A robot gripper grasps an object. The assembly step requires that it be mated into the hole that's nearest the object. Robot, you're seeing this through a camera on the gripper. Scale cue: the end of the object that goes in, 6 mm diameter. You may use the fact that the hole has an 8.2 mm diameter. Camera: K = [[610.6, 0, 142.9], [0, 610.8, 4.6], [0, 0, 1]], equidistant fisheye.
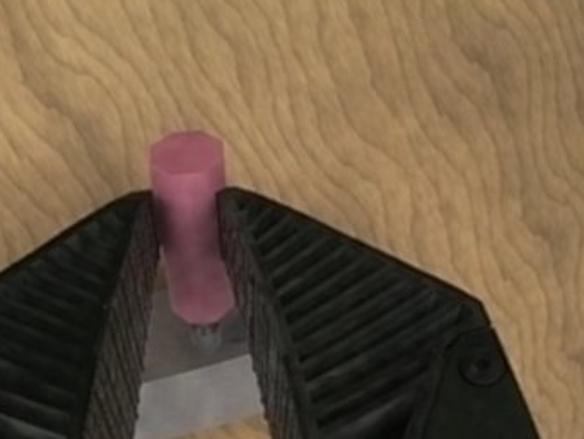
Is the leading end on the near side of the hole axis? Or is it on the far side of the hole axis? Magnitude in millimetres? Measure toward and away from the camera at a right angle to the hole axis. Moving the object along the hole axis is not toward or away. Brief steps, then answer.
Leading end at (207,349), hole at (234,328)
Gap along the axis ≈ 1.1 mm
Pushed straight in, it lands at (207,351)
Its miss has a component of 21.9 px to the near side
Scale that way ≈ 3.72 px/mm
Offset = 21.9 / 3.72 = 5.9 mm
=> near side, 5.9 mm
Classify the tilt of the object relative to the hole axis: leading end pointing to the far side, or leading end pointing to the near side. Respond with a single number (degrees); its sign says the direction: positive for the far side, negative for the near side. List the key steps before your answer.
If it were straight, the object would be seen about 29° from end-on
It's seen about 35° from end-on
Its rear end leans 35 - 29 = 6° to the far side, so its leading end points to the near side
=> -6
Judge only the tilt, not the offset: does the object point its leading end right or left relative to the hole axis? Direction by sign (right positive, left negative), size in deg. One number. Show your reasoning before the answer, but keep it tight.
Leading end at (207,349)
50 mm back along its center line: (189,179)
If it were straight, that would be at (194,198)
The difference has a component of 4.7 px left
At about 6.13 px/mm, that's 4.7 / 6.13 = 0.8 mm
Its rear end leans asin(0.8 / 50) = 1° that way, so its leading end points right
=> 1
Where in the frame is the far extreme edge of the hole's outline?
(233,313)
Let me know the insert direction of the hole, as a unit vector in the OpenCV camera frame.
[0.12, 0.88, 0.47]
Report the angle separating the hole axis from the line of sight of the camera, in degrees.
31°
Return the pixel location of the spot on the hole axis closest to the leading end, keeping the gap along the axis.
(234,326)
